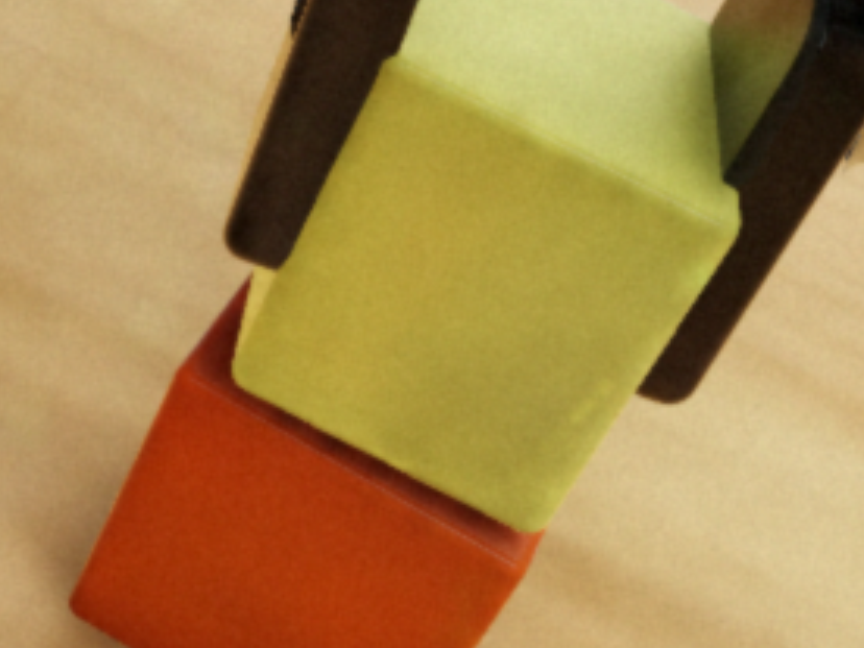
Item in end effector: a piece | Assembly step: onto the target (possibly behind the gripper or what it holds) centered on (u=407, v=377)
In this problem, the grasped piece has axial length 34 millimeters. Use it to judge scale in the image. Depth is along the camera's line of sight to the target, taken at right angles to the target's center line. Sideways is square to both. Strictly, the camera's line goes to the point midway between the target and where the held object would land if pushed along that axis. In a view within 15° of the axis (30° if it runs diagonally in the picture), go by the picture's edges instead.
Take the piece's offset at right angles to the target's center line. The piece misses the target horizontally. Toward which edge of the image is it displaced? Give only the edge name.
left

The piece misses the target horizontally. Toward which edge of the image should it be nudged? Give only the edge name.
right
